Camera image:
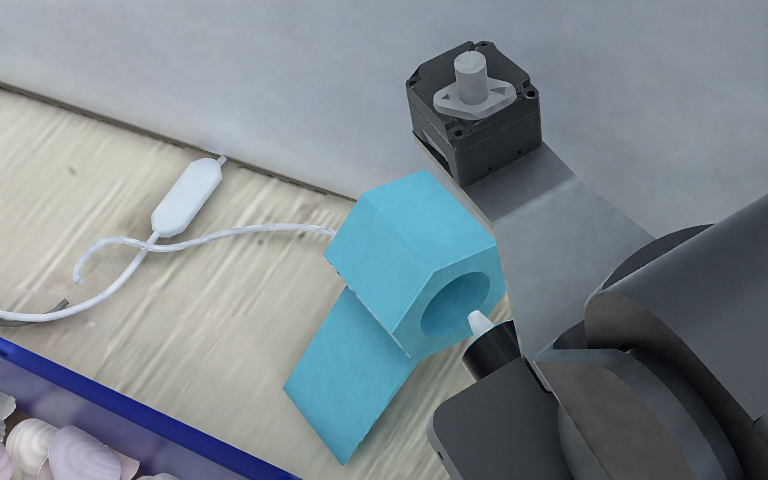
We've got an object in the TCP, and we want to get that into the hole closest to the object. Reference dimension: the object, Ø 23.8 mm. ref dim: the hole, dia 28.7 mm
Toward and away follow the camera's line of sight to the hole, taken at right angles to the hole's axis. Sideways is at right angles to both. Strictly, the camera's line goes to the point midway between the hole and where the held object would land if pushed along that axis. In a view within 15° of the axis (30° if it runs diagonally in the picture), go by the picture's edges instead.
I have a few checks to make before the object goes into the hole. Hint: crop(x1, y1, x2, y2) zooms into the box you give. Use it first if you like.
crop(350, 210, 540, 400)
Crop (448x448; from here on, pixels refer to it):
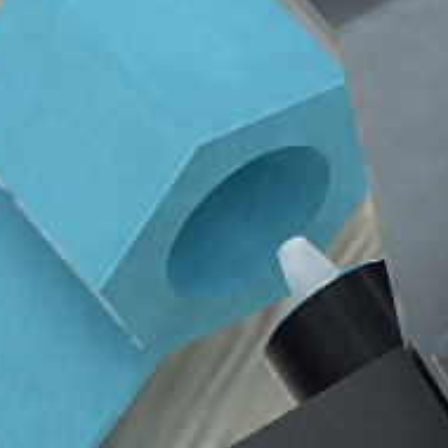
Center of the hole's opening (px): [248, 223]
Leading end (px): [290, 246]
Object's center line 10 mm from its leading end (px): [329, 302]
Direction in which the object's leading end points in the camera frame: [-0.51, -0.74, 0.44]
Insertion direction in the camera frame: [-0.57, -0.62, 0.54]
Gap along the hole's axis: 8.4 mm
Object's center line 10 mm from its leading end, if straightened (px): [334, 294]
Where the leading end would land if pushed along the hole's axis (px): [254, 207]
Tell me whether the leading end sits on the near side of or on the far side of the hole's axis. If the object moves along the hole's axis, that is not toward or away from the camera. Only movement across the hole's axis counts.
Near side
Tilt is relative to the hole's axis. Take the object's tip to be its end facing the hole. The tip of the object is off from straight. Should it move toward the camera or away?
away
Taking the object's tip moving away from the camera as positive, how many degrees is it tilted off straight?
-6°
